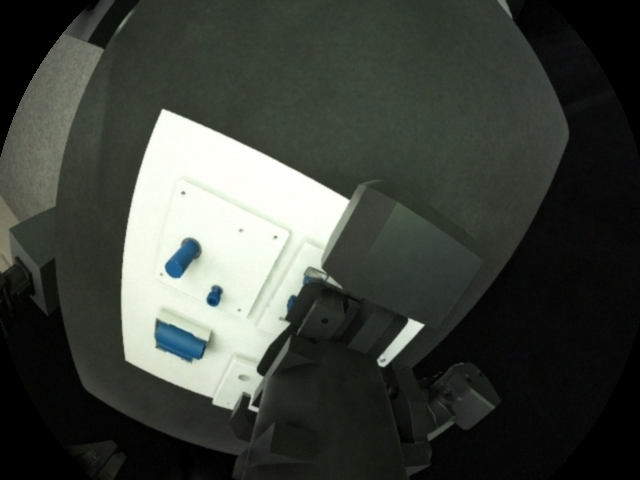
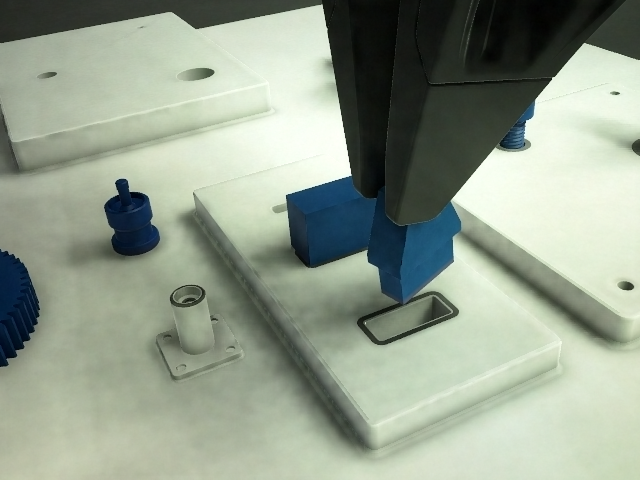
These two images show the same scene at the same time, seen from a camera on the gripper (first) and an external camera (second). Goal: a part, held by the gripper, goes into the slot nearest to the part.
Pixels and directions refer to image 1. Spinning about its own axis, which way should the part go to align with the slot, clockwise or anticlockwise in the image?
It should go clockwise.

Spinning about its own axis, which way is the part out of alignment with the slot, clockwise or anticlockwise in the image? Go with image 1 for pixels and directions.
It's out anticlockwise.

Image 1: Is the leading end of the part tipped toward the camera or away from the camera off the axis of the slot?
toward

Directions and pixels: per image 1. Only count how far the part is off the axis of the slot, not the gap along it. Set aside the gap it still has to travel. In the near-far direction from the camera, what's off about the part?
It's too near the camera.

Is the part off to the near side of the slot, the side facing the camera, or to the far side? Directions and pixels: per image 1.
near
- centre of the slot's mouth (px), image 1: (316, 275)
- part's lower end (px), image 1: (312, 280)
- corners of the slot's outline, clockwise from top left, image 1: (309, 268), (327, 276), (323, 282), (305, 274)
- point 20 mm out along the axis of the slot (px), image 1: (319, 287)
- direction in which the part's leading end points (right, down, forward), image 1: [-0.27, -0.38, 0.88]
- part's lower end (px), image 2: (418, 276)
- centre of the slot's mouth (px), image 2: (408, 316)
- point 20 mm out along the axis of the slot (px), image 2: (408, 245)
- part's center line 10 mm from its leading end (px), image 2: (415, 244)
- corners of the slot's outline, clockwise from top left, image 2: (364, 321), (433, 295), (452, 311), (380, 340)
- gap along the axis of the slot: 9 mm
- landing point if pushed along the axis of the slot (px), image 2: (417, 306)
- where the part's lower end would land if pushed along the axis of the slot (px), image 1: (311, 275)
